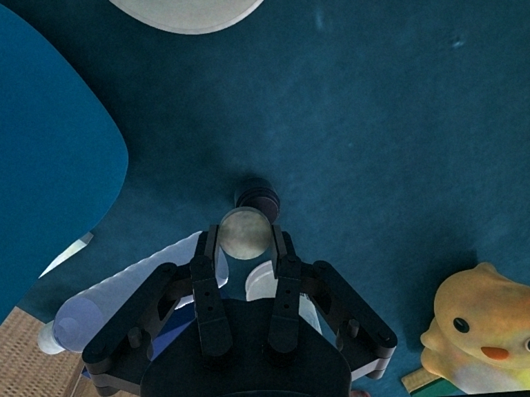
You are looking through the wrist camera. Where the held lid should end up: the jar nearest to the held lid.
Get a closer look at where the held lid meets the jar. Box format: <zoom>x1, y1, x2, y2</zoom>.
<zoom>180, 160, 300, 280</zoom>
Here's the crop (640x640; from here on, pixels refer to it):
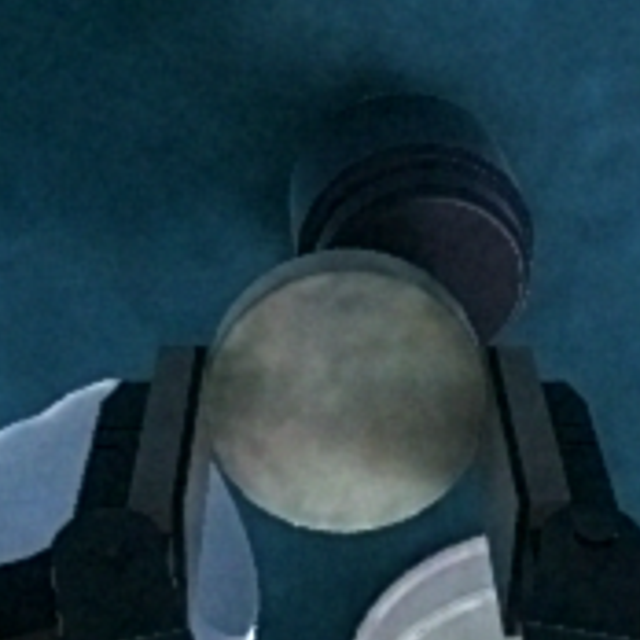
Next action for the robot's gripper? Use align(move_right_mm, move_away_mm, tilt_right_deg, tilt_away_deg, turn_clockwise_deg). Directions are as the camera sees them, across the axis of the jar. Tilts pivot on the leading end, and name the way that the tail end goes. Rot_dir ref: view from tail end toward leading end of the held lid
align(15.1, -0.2, 2, 12, 0)
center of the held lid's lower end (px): (345, 376)
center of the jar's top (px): (426, 287)
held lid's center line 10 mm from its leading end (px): (347, 405)
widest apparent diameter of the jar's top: 215 px
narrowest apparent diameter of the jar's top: 181 px
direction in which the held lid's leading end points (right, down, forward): [-0.09, -0.27, 0.96]
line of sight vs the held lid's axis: 23°
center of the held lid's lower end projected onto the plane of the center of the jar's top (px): (334, 309)
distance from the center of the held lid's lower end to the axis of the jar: 15 mm
